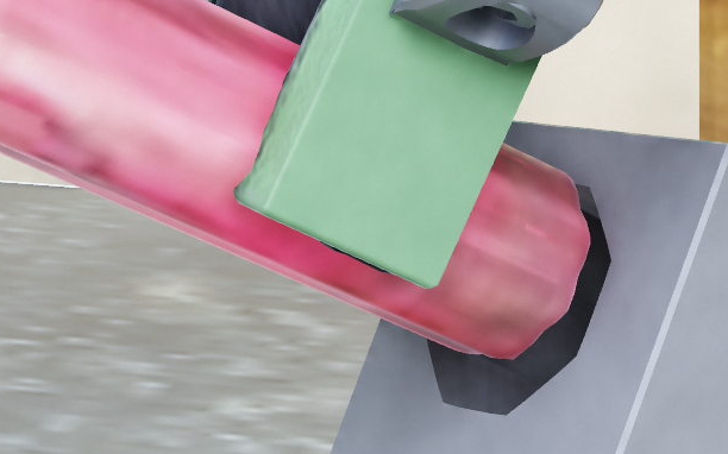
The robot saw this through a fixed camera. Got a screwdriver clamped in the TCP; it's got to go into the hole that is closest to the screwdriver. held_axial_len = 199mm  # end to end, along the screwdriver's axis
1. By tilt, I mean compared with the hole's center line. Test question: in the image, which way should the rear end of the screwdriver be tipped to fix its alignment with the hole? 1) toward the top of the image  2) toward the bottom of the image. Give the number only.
1
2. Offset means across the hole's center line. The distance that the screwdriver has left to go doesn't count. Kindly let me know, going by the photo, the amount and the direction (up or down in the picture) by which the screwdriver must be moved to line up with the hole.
Down, 3.2 mm
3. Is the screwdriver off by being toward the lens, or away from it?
Toward the lens, 2.7 mm.
